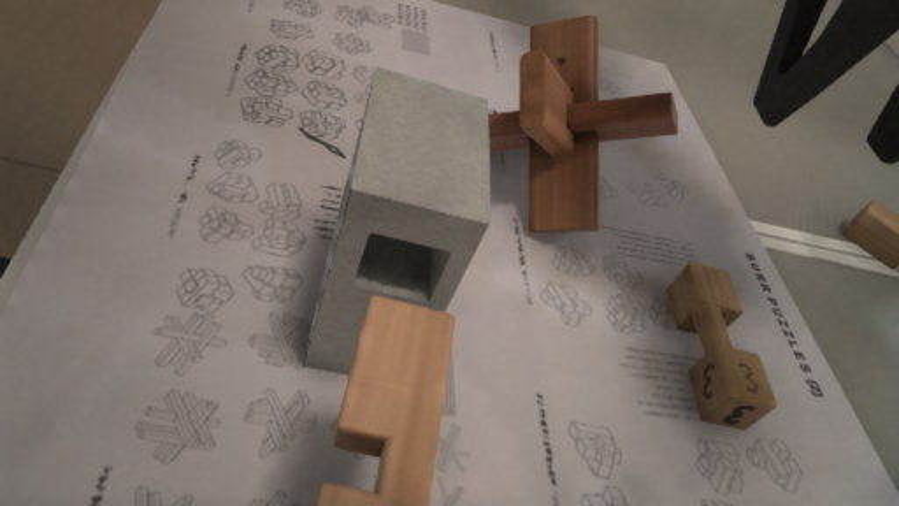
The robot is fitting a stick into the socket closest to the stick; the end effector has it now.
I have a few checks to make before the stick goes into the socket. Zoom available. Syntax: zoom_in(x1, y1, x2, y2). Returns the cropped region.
zoom_in(230, 26, 710, 506)
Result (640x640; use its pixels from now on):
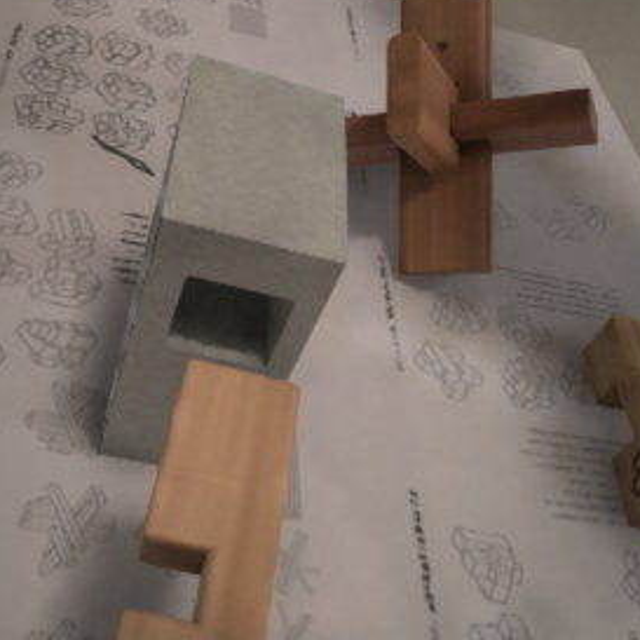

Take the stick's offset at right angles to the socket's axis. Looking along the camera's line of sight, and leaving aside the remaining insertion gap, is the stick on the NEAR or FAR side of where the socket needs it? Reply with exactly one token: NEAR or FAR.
NEAR

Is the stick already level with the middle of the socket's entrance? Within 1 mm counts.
No

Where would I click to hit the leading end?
[235, 401]

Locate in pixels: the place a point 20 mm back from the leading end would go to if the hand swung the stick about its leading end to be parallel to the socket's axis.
[225, 509]

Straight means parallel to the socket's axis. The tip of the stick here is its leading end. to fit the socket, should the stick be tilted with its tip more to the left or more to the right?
left

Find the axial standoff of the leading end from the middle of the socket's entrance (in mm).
20.9

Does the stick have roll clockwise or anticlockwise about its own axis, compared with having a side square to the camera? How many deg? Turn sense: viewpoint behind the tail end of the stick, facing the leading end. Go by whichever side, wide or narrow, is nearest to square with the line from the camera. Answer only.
4° clockwise

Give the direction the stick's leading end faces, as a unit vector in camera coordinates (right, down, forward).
[0.12, -0.72, 0.68]

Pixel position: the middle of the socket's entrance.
[228, 324]

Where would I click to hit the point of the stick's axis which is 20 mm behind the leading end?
[213, 509]

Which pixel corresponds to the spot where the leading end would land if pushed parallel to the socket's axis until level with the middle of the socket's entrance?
[244, 309]

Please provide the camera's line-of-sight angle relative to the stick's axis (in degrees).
54

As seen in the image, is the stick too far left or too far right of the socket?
Too far right

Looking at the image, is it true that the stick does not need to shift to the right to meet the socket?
Yes

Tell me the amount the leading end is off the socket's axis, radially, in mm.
5.2
